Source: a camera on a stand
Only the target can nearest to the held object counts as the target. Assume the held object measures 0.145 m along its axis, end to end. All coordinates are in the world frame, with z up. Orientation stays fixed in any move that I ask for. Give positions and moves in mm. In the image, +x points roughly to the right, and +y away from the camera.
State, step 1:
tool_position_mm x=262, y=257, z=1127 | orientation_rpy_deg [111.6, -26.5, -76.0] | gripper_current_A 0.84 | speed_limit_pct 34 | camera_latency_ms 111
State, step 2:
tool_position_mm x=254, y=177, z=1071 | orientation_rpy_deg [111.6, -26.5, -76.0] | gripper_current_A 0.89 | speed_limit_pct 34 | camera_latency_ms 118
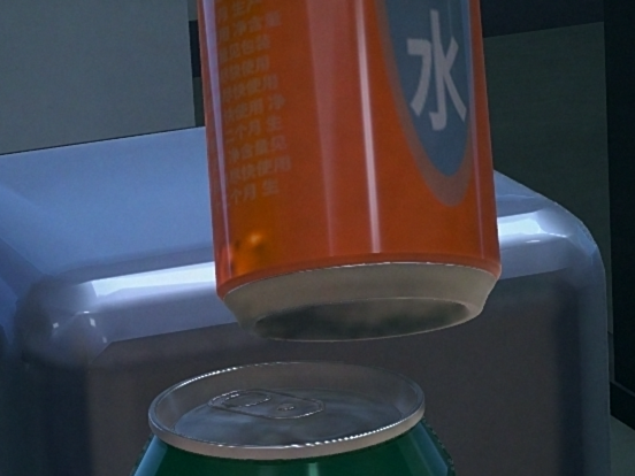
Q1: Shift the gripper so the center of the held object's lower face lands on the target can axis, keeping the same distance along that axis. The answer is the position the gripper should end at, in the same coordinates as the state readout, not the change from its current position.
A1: x=238, y=172, z=1071
